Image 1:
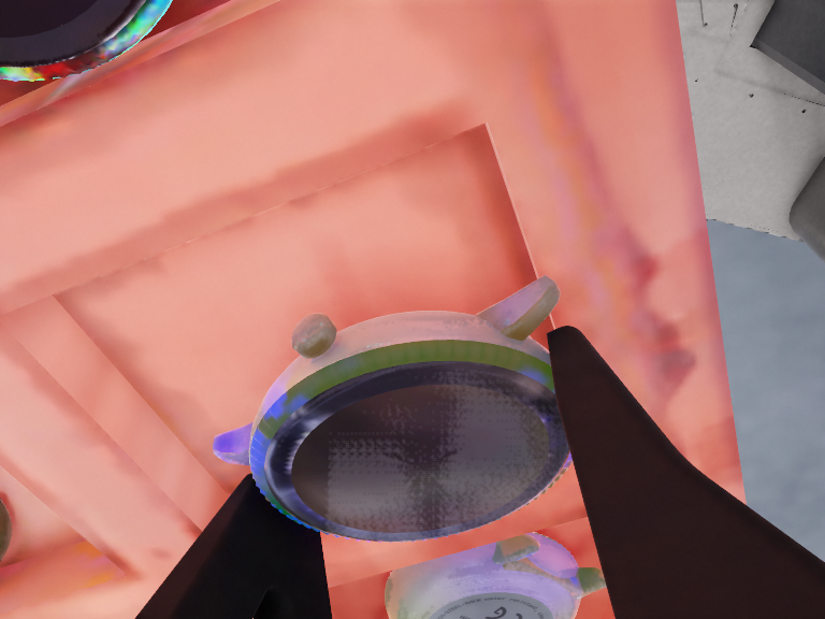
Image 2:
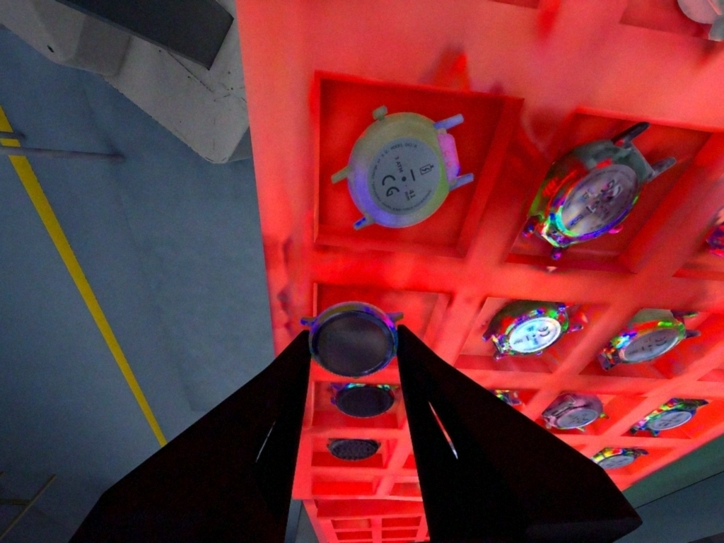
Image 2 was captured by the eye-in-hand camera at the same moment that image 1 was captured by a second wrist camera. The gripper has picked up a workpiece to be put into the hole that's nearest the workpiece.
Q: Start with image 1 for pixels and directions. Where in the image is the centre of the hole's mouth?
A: (323, 381)
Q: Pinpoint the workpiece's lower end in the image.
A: (411, 399)
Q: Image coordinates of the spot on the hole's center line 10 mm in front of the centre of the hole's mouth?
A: (319, 432)
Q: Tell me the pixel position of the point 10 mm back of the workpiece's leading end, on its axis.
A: (421, 460)
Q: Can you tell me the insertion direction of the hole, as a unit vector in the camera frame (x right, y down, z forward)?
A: [-0.06, -0.60, 0.80]
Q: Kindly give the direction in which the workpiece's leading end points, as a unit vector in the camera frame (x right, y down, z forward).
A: [-0.12, -0.69, 0.71]
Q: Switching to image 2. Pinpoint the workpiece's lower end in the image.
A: (353, 331)
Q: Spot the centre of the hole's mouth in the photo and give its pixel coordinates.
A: (375, 330)
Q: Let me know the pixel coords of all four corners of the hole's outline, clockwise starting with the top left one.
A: (312, 282), (451, 293), (423, 367), (312, 360)
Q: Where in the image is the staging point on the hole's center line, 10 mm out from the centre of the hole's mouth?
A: (376, 344)
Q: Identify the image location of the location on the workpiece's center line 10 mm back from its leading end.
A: (353, 345)
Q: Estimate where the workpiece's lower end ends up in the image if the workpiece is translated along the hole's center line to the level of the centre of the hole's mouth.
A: (353, 324)
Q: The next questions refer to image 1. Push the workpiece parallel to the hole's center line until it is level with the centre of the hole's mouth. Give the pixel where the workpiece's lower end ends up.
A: (409, 371)
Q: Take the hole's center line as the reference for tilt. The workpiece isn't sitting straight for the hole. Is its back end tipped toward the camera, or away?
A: Away
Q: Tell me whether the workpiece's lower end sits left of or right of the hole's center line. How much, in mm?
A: right, 12.5 mm
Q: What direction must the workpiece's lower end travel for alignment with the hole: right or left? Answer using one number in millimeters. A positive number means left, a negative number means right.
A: 12.5
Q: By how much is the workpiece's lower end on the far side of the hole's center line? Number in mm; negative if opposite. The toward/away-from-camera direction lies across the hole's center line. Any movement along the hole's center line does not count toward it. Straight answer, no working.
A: -1.7
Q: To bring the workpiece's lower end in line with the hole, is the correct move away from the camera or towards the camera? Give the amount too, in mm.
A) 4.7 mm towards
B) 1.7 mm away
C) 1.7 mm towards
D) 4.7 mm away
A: B
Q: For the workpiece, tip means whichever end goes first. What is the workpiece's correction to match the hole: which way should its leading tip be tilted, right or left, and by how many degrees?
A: Right, 4 degrees
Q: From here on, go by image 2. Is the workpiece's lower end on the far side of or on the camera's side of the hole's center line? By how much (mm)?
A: camera's side, 5.1 mm
